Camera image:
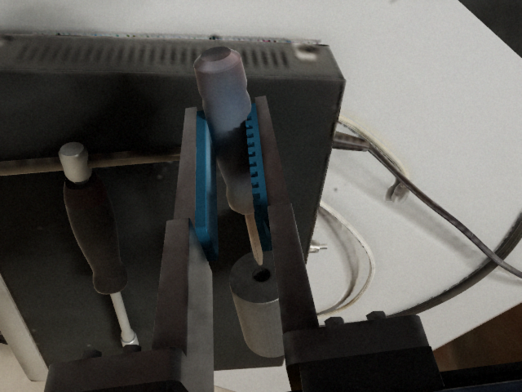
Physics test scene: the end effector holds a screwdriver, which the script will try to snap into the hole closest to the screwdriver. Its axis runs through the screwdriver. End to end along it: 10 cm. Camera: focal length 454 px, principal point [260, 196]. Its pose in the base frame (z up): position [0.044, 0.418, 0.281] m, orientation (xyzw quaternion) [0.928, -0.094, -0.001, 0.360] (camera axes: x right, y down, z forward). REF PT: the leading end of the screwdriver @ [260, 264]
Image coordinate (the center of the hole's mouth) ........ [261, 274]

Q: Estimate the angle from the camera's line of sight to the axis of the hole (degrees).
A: 38 degrees
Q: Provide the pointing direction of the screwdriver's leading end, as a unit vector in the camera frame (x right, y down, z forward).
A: [0.13, 0.71, 0.69]
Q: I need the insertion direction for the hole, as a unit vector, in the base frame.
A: [-0.06, -1.00, 0.00]
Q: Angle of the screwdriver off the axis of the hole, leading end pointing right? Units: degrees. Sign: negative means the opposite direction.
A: 1
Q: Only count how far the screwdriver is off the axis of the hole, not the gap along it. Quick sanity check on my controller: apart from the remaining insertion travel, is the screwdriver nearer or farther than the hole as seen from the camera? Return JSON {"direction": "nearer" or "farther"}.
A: {"direction": "farther"}
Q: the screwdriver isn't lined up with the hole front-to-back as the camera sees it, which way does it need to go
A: forward, toward the camera
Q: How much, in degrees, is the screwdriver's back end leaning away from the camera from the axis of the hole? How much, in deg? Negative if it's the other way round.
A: -1
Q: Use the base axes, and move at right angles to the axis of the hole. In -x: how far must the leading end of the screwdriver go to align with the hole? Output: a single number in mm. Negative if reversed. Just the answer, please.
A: 0.1
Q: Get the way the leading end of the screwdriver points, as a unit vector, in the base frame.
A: [-0.04, -1.00, -0.02]
